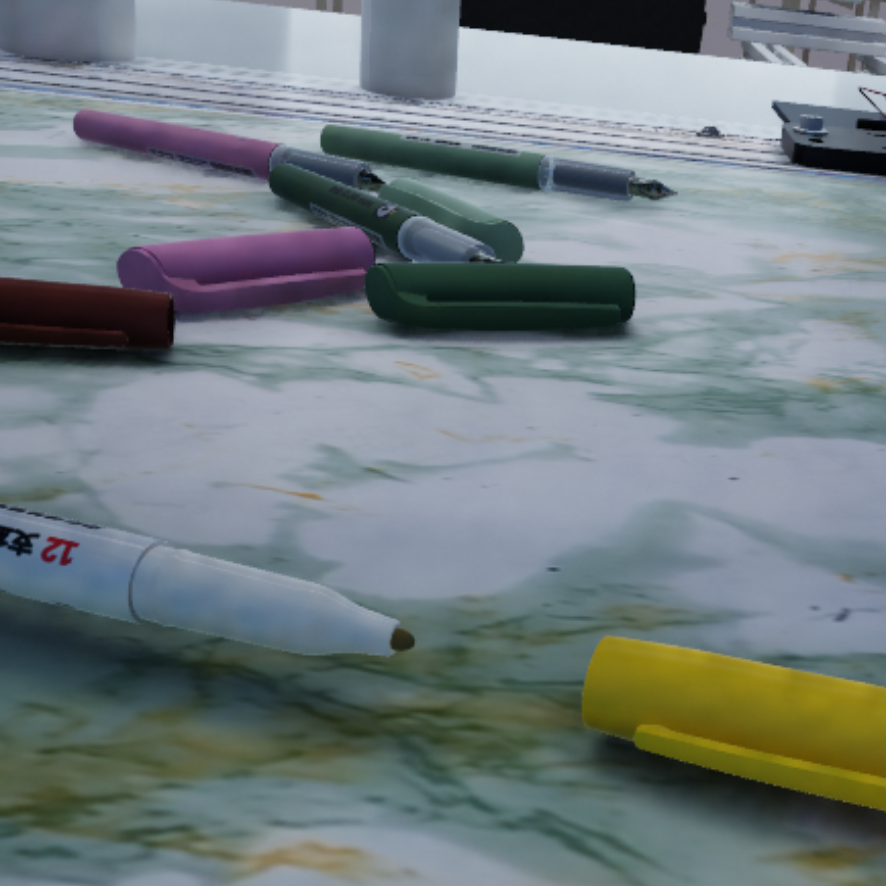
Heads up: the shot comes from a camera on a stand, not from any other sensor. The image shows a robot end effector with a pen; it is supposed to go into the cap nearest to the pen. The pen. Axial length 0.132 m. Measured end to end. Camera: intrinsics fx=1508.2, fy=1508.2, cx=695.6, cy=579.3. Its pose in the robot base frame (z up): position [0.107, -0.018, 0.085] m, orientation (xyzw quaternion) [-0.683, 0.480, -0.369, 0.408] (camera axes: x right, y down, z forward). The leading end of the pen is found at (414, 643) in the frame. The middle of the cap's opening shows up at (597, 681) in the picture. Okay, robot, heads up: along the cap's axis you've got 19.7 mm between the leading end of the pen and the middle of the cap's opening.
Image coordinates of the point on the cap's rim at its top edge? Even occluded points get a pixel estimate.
(606, 640)

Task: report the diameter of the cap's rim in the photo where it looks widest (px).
84 px

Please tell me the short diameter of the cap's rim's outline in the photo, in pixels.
21 px

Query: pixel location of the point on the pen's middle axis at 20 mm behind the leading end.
(252, 605)

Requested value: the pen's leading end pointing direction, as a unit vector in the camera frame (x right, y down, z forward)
[0.96, 0.20, -0.21]

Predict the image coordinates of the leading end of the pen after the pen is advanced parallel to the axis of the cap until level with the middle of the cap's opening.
(582, 680)

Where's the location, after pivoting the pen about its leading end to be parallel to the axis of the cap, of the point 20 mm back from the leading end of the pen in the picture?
(252, 607)

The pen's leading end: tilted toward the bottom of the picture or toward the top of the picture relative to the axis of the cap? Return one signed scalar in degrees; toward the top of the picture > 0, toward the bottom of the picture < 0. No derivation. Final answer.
0

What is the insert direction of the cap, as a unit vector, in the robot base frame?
[0.00, -1.00, 0.01]

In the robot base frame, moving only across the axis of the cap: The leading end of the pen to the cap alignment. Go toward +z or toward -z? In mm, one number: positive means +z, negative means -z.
-3

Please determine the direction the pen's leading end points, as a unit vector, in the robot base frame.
[0.00, -1.00, 0.00]

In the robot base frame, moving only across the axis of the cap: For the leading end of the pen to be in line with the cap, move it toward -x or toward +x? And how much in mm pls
+x, 5 mm

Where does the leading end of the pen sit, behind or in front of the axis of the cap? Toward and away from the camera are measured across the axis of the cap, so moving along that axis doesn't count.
In front

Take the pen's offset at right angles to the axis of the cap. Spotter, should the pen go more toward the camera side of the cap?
No

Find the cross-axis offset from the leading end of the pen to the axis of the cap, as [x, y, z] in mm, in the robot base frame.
[5.3, 0.0, -2.5]

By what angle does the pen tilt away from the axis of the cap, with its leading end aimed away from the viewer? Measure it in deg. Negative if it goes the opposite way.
0
